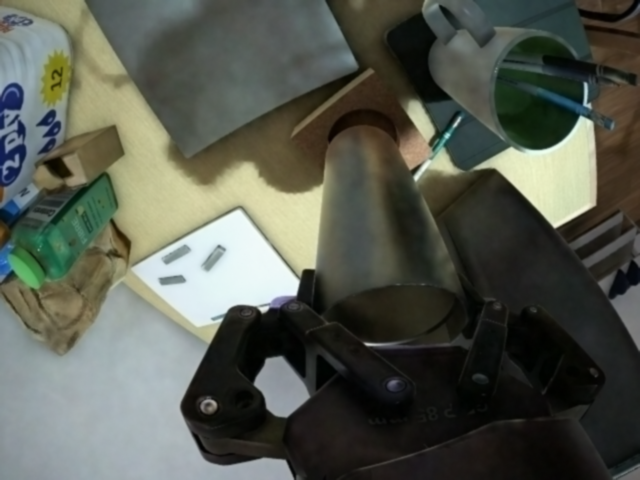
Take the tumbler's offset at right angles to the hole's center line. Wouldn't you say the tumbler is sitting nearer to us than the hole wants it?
No

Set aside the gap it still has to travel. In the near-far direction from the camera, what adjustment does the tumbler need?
Move it nearer the camera.

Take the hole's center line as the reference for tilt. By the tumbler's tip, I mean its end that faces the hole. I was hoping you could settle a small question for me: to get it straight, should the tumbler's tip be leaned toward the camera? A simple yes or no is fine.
No

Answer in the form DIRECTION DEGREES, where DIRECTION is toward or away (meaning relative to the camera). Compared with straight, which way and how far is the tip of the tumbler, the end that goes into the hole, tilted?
toward 2

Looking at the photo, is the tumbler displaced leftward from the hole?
Yes

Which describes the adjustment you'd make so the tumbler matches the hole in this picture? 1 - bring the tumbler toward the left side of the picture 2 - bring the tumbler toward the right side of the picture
2

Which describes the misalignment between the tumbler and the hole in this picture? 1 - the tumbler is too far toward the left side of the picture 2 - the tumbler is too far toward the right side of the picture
1
